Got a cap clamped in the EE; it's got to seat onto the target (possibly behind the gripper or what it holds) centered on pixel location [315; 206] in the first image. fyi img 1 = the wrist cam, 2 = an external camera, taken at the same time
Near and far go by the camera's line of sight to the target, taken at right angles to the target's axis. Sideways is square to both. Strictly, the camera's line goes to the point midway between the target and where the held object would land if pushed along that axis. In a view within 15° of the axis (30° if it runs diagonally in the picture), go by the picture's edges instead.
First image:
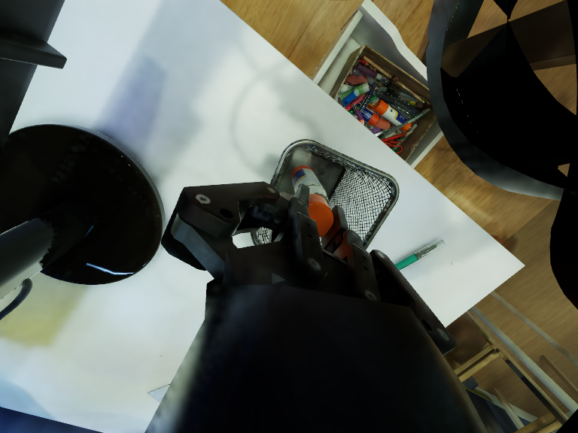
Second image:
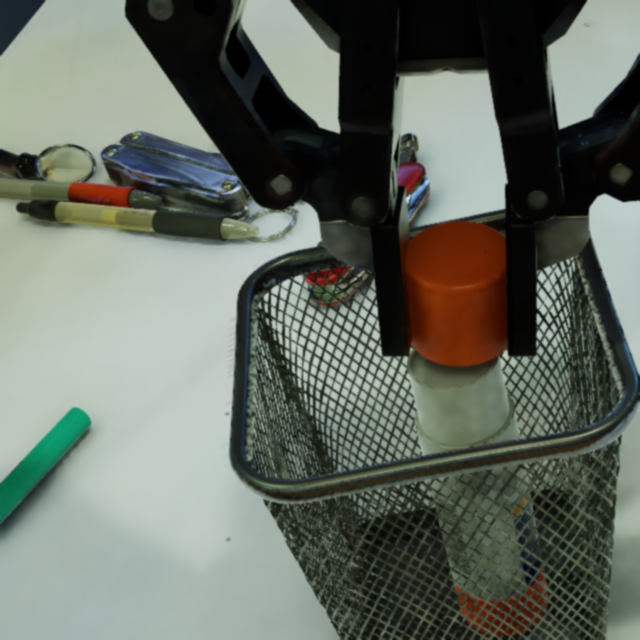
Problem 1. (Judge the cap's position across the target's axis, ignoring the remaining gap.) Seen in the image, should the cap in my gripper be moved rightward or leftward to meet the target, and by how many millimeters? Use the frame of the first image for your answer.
Rightward, 4 mm
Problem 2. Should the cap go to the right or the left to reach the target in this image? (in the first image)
The right
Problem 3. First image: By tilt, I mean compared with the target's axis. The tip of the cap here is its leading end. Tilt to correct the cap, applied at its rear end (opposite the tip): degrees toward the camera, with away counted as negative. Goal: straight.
-7.0°
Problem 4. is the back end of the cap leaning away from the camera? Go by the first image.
no
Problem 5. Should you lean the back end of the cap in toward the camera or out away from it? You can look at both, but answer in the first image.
away
